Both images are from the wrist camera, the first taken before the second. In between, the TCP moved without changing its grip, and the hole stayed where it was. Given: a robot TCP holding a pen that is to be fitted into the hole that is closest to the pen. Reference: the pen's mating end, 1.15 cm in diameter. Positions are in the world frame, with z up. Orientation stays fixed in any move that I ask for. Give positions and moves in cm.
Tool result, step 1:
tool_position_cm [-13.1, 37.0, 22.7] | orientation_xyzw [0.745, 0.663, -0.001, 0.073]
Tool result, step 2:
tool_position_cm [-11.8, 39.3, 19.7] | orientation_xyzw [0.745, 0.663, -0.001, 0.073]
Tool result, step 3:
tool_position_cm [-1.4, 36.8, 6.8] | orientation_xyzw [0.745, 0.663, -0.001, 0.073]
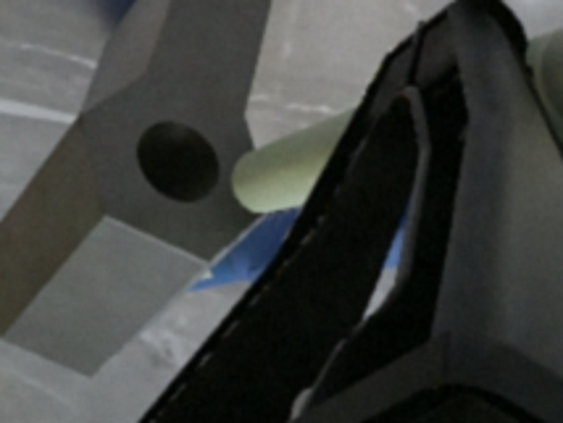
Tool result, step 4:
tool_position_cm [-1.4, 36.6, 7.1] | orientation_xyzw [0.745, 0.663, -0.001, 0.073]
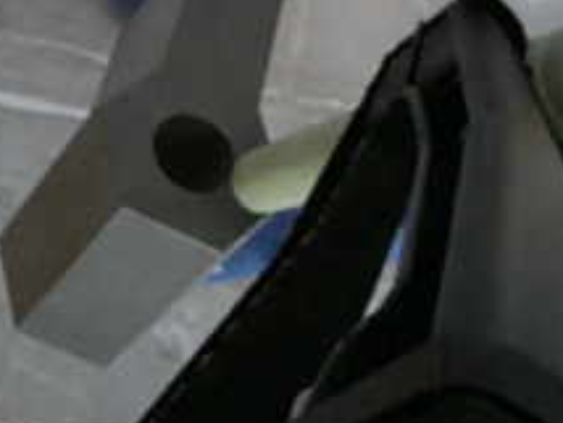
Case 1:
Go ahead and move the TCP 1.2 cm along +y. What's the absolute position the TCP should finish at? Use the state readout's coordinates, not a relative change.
[-1.4, 37.8, 7.1]

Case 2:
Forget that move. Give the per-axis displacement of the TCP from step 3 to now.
[0.0, -0.2, 0.3]
